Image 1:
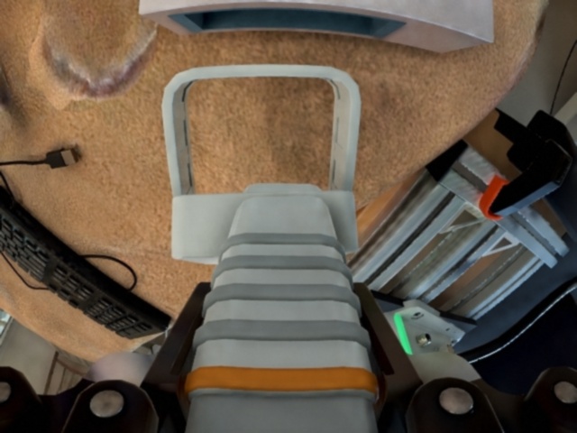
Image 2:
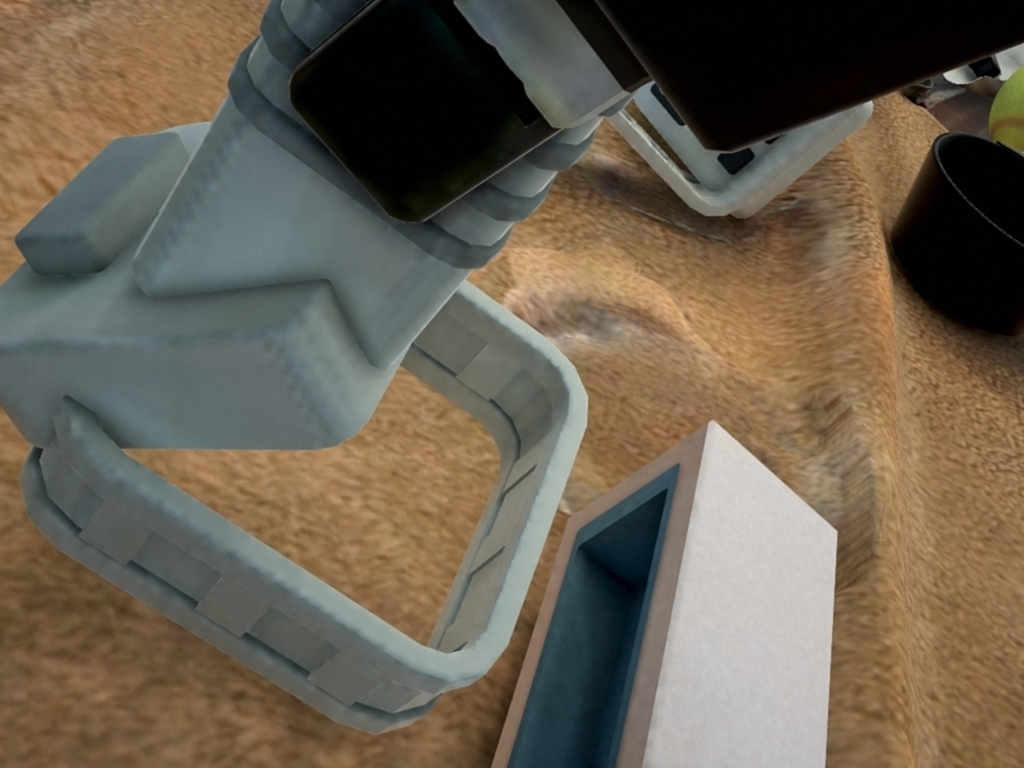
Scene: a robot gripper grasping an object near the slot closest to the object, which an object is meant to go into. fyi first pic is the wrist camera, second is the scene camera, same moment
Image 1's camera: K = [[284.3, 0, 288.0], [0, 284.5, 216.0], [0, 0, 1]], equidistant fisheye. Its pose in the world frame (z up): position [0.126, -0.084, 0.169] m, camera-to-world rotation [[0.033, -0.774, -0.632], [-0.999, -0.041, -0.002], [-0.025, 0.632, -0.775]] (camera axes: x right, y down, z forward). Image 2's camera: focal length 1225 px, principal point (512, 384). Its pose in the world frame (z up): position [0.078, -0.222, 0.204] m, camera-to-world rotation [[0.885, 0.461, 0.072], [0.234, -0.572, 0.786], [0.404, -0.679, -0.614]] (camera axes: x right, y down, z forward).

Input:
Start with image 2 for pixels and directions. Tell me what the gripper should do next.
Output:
Tilt the object's tail end 4.9° up in the image and 3.3° towards the camera, pivoting on its leading end. Roll it 5.9° counterclockwise, as seen from its tail end. Shift the object 7.1 mm down in the image and 6.1 mm towards the camera. Then slide it straight in.

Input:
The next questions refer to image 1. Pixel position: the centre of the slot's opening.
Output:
(286, 19)

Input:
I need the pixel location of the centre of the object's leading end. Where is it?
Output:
(261, 65)

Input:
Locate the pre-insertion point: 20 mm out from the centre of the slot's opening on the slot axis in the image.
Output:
(284, 65)

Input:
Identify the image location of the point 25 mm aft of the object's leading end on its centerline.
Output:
(261, 124)

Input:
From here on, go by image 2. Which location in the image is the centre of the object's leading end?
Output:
(513, 555)

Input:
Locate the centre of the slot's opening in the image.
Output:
(583, 665)

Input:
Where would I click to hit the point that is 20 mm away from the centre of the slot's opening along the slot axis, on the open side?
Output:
(498, 596)

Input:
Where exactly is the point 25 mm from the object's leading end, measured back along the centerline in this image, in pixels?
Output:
(395, 476)

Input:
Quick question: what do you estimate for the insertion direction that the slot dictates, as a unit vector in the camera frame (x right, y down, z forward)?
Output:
[0.74, 0.63, 0.24]

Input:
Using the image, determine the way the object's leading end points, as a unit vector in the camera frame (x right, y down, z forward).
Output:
[0.80, 0.57, 0.20]

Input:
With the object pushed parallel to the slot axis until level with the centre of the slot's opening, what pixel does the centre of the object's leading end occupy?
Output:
(597, 623)

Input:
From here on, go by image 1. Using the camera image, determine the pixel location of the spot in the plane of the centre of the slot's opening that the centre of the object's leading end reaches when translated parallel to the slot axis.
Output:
(263, 18)

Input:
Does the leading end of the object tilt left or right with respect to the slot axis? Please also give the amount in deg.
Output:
1.4° left
